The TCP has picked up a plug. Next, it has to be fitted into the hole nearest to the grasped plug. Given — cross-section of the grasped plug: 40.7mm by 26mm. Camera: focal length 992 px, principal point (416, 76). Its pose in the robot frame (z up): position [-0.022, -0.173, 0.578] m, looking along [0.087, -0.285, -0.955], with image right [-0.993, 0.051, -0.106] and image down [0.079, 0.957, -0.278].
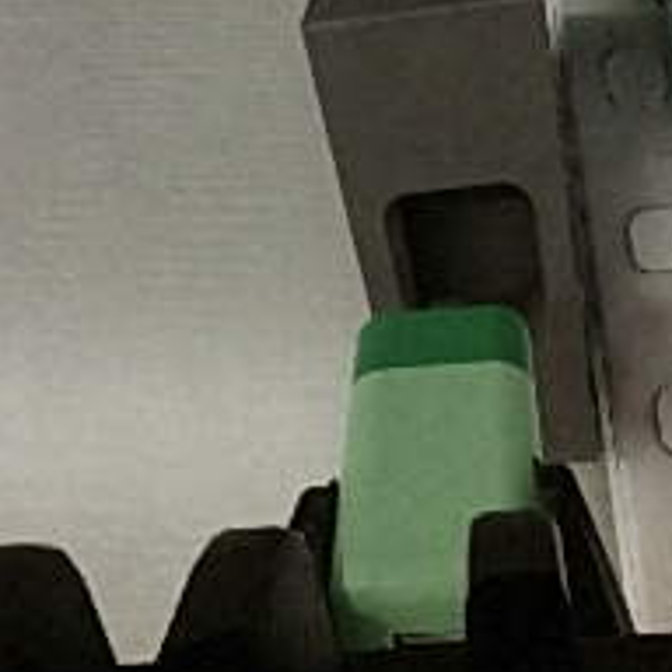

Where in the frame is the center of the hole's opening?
(469, 278)
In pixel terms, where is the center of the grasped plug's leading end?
(451, 329)
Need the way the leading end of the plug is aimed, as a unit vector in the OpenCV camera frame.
[0.03, -0.48, 0.88]
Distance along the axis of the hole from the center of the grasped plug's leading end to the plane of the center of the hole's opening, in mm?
29.2 mm
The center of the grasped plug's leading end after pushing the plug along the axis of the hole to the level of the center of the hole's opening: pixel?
(453, 228)
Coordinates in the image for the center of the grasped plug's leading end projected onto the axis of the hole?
(470, 383)
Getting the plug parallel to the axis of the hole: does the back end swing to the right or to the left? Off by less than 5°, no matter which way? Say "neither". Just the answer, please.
neither
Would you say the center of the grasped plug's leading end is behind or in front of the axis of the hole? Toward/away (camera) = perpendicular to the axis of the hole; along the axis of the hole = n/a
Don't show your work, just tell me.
in front
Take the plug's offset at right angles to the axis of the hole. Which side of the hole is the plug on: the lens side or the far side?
the lens side
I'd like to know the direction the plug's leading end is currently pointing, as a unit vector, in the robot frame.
[0.01, -0.70, -0.71]
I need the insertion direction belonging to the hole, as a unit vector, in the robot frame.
[0.00, -0.70, -0.72]
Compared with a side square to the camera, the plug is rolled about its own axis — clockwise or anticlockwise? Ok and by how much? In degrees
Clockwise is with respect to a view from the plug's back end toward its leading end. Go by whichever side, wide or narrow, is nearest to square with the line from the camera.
6° anticlockwise
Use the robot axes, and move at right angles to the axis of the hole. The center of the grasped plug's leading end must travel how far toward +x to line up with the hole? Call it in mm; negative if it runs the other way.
-2.2
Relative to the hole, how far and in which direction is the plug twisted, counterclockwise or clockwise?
It's twisted 3° clockwise.
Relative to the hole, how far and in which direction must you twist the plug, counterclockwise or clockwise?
Twist it 3° counterclockwise.
